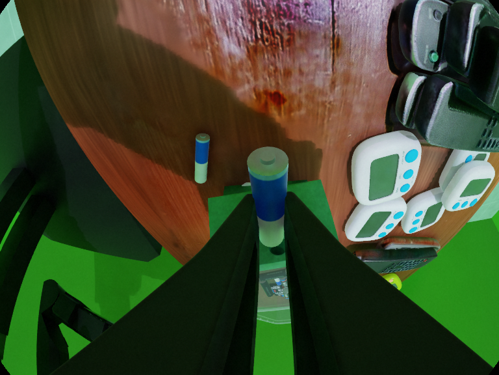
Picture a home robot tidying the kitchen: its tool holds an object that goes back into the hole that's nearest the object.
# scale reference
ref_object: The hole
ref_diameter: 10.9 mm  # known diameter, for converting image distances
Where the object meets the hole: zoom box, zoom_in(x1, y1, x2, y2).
zoom_in(210, 190, 330, 310)
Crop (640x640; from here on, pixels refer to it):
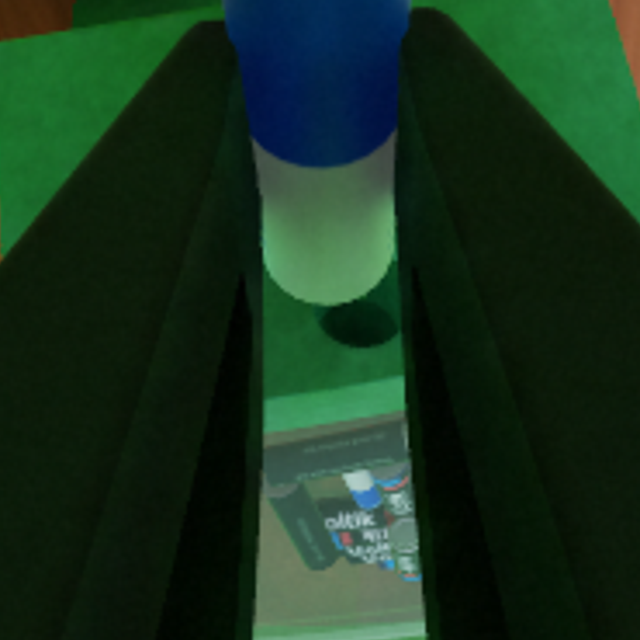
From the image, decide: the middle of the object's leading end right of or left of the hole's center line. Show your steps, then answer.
Leading end at (328, 246), hole at (362, 297)
Gap along the axis ≈ 33.1 mm
Pushed straight in, it lands at (328, 323)
Its miss has a component of 34.5 px left
Scale that way ≈ 9.34 px/mm
Offset = 34.5 / 9.34 = 3.7 mm
So: Left
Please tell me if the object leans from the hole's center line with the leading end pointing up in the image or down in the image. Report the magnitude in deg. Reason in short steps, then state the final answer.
Leading end at (328, 246)
30 mm back along its center line: (317, 19)
If it were straight, that would be at (325, 105)
The difference has a component of 89.8 px up in the image
At about 16.78 px/mm, that's 89.8 / 16.78 = 5.4 mm
Its tail end leans asin(5.4 / 30) = 10° that way, so its leading end points down in the image
So: 10° down
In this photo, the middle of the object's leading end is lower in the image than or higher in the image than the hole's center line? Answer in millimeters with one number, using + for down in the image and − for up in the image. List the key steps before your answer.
Leading end at (328, 246), hole at (362, 297)
Gap along the axis ≈ 33.1 mm
Pushed straight in, it lands at (328, 323)
Its miss has a component of 24.6 px down in the image
Scale that way ≈ 9.1 px/mm
Offset = 24.6 / 9.1 = 2.7 mm
So: 2.7
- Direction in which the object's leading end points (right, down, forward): [0.11, 0.62, 0.78]
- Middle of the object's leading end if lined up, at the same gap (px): (373, 211)
